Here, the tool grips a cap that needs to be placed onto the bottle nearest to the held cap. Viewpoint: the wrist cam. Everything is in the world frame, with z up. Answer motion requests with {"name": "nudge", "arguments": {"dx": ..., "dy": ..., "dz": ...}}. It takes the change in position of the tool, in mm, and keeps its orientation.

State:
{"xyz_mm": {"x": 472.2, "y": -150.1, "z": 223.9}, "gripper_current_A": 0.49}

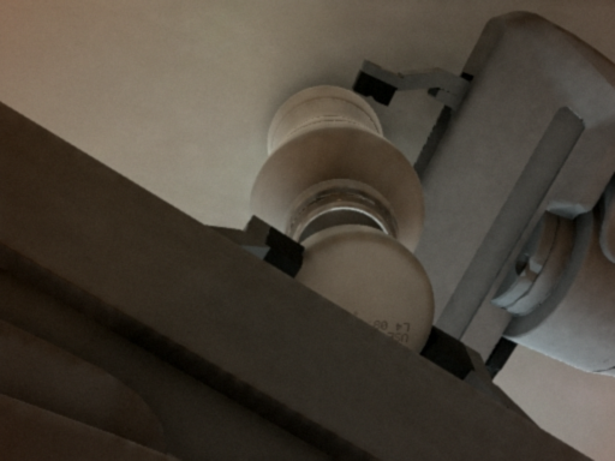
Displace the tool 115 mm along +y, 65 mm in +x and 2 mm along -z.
{"name": "nudge", "arguments": {"dx": 65.0, "dy": 115.0, "dz": -2.0}}

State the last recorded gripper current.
0.49 A
